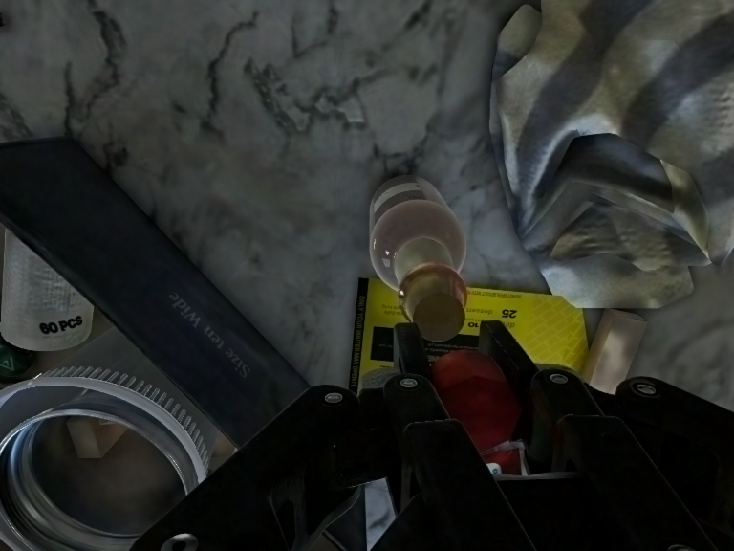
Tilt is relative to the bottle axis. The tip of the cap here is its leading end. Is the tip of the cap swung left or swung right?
It's swung left.
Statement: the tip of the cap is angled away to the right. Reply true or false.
false
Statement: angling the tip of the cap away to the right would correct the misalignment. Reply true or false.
true
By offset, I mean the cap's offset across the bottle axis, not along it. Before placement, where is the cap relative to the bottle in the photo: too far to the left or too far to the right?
It's too far to the right.
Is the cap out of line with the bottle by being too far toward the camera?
No
